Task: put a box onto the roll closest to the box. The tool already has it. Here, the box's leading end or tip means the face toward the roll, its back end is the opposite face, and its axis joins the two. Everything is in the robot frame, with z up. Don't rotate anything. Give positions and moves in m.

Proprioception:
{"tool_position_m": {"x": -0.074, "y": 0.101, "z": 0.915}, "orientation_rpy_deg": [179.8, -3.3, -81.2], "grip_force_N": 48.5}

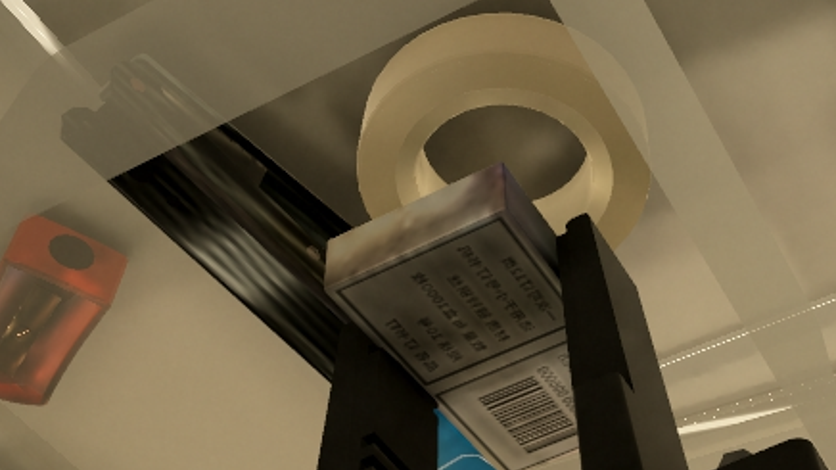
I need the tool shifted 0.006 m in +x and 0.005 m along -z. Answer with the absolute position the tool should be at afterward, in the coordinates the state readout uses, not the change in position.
{"x": -0.068, "y": 0.101, "z": 0.910}
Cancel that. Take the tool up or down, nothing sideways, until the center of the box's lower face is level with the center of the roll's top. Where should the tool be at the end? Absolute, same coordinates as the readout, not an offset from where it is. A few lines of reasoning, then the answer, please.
Now at {"x": -0.074, "y": 0.101, "z": 0.915}
Move by {"x": 0.000, "y": 0.000, "z": -0.019}
x: -0.074 + 0.000 = -0.074
y: 0.101 + 0.000 = 0.101
z: 0.915 - 0.019 = 0.896
So: {"x": -0.074, "y": 0.101, "z": 0.896}
